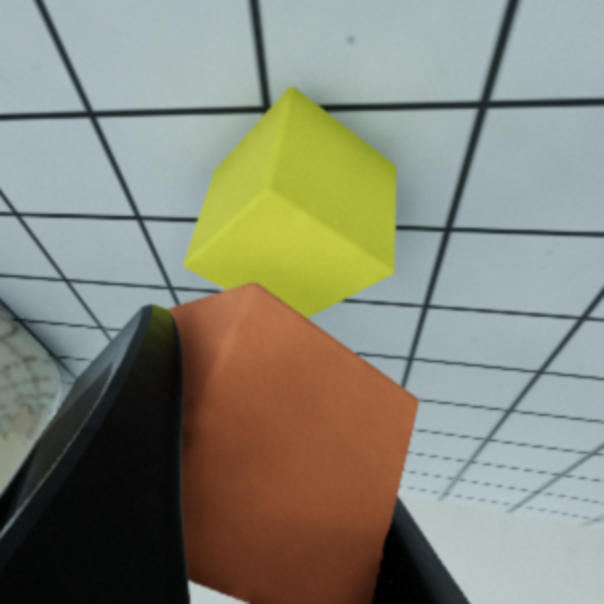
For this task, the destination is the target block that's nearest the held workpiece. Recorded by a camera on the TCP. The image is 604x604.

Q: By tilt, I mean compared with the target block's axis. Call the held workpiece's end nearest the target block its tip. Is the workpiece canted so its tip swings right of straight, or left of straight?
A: Right

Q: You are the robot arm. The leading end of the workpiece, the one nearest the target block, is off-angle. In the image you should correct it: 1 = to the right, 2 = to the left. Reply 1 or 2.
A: 2

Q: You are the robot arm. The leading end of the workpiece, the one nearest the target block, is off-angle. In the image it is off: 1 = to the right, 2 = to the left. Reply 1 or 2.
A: 1

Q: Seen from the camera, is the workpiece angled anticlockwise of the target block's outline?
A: No

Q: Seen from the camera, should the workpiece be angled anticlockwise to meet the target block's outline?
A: Yes

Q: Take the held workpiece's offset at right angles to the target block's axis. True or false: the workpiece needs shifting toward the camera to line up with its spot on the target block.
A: False

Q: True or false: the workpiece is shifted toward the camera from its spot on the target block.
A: True

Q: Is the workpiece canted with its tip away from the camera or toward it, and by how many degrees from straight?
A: Tip toward the camera, 8°

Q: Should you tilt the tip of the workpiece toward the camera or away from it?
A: away

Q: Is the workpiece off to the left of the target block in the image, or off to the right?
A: It's off to the right.

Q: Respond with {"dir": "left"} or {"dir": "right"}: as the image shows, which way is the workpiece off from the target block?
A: {"dir": "right"}

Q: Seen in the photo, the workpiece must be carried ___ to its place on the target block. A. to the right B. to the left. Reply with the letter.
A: B
